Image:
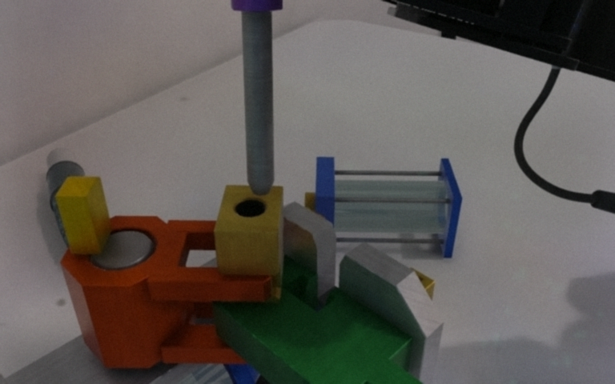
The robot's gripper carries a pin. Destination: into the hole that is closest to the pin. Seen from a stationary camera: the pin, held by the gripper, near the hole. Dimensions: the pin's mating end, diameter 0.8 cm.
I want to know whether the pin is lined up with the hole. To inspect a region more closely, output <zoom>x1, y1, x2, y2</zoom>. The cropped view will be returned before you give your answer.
<zoom>180, 100, 320, 240</zoom>
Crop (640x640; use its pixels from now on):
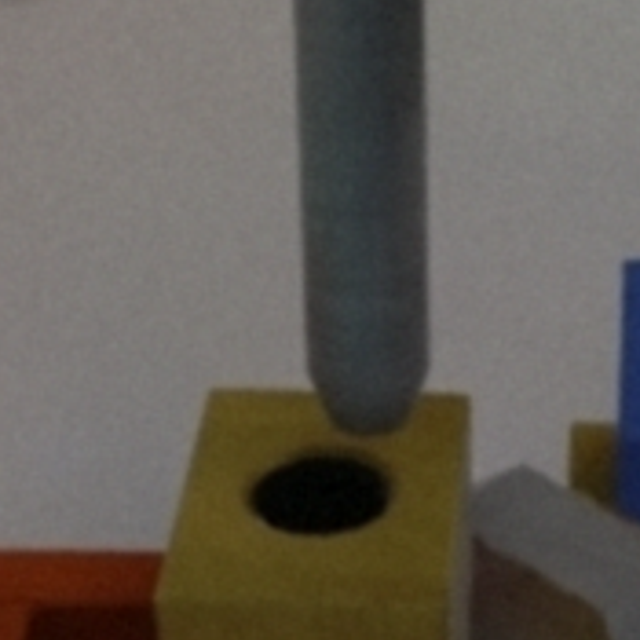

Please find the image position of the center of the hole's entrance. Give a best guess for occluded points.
[321, 490]

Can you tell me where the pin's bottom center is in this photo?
[369, 424]

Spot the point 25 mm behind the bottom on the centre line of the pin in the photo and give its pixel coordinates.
[360, 48]

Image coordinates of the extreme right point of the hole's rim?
[390, 485]

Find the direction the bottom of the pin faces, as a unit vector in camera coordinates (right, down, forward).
[-0.01, 0.92, 0.39]

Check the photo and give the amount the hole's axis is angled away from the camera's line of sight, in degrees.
55°

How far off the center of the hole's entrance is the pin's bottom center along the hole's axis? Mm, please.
3.2 mm

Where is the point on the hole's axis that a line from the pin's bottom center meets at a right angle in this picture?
[318, 449]

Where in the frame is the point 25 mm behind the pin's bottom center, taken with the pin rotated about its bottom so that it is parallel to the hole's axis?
[348, 76]

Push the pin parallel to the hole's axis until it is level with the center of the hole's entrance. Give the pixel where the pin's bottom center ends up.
[372, 464]

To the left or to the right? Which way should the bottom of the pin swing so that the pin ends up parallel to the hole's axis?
Right

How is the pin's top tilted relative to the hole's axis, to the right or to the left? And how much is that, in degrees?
Right, 2°

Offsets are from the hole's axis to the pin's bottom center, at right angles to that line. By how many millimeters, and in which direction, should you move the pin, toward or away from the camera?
2.6 mm toward the camera

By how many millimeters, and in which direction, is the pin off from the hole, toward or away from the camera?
2.6 mm away from the camera

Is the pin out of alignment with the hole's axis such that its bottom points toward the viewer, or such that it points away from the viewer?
Toward

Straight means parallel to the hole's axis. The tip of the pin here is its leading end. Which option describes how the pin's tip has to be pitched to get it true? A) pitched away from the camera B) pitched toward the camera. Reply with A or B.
A
